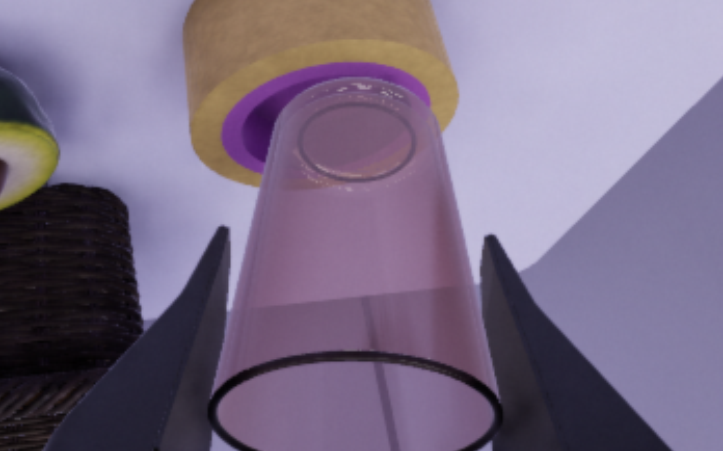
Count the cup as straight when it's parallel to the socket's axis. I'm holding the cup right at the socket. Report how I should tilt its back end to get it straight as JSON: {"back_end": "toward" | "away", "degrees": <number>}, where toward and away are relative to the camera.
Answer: {"back_end": "away", "degrees": 13}
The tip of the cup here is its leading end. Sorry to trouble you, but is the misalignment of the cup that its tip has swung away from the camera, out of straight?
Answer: Yes
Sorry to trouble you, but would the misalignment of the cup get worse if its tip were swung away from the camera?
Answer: Yes
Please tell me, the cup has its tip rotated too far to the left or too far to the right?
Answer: Too far to the right.
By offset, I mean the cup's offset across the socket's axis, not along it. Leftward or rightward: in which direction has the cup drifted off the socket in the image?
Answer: Rightward
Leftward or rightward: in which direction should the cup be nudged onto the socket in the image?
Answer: Leftward
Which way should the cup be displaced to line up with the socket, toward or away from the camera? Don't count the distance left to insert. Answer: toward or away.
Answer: away
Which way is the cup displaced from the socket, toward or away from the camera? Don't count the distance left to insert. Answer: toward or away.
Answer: toward
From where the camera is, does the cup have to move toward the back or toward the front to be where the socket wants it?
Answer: back
